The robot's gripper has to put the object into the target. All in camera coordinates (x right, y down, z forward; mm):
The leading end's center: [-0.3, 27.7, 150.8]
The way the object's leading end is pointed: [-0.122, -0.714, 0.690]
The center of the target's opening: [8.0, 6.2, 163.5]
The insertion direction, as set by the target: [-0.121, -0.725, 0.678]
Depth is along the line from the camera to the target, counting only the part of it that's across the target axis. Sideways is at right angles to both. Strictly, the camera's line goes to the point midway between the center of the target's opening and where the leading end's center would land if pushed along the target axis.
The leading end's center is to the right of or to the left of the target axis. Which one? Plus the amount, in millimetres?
left, 12 mm
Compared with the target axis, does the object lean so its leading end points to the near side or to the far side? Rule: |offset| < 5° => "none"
none
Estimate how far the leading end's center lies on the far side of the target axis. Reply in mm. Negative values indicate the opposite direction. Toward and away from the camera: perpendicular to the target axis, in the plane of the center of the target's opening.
+4
